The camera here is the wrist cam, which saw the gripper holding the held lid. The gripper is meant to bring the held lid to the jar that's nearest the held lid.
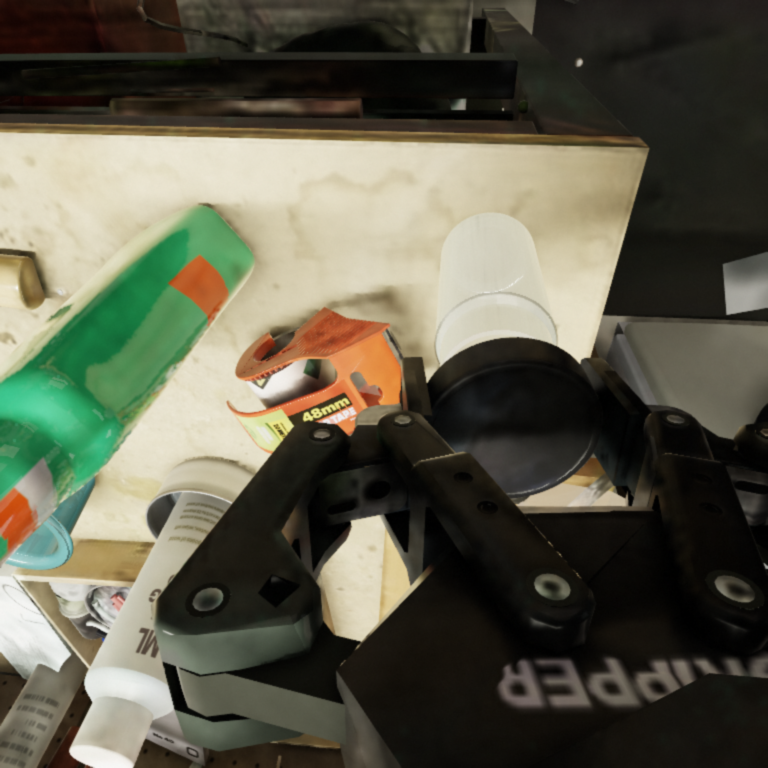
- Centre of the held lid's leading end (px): (504, 410)
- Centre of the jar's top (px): (498, 379)
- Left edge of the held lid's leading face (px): (419, 423)
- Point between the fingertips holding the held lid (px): (496, 381)
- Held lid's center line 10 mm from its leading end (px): (509, 432)
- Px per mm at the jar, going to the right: 2.9
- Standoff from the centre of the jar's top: 28.0 mm
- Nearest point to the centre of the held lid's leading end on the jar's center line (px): (502, 434)
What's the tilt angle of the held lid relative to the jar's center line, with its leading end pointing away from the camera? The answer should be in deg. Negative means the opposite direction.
2
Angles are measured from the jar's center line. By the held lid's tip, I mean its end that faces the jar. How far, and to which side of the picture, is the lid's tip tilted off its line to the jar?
6° to the left
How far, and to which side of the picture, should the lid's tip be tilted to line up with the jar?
6° to the right
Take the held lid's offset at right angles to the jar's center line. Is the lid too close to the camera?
Yes.
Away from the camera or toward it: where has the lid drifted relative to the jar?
Toward it
